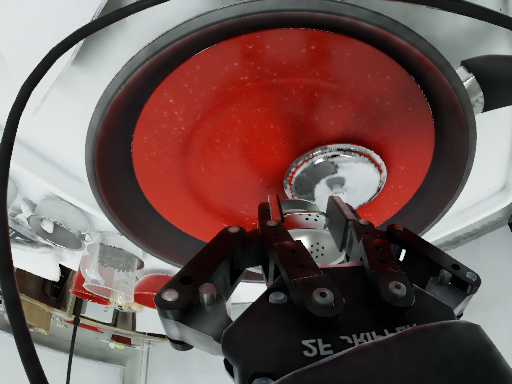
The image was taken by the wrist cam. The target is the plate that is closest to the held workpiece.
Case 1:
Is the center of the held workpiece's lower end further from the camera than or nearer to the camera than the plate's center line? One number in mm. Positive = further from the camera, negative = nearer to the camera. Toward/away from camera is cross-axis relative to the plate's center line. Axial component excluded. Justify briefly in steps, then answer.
Leading end at (289,216), plate at (288,187)
Gap along the axis ≈ 6.7 mm
Pushed straight in, it lands at (289,210)
Its miss has a component of 22.3 px further from the camera
Scale that way ≈ 0.67 px/mm
Offset = 22.3 / 0.67 = 33.3 mm
Final answer: 33.3
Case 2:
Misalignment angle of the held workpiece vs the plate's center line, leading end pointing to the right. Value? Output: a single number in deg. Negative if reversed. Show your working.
Leading end at (289,216)
20 mm back along its center line: (291,235)
If it were straight, that would be at (291,235)
The difference has a component of 0.3 px to the left
At about 1.14 px/mm, that's 0.3 / 1.14 = 0.3 mm
Its tail end leans asin(0.3 / 20) = 1° that way, so its leading end points to the right
Final answer: 1
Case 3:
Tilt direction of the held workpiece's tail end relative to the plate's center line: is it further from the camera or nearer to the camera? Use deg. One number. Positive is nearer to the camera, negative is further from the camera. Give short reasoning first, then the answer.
If it were straight, the held workpiece would be seen about 57° from end-on
It's seen about 59° from end-on
Its tail end leans 59 - 57 = 2° further from the camera, so its leading end points nearer to the camera
Final answer: -2
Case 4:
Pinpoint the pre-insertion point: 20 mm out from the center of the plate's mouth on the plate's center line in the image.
(290,207)
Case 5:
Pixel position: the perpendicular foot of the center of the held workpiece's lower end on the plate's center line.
(289,194)
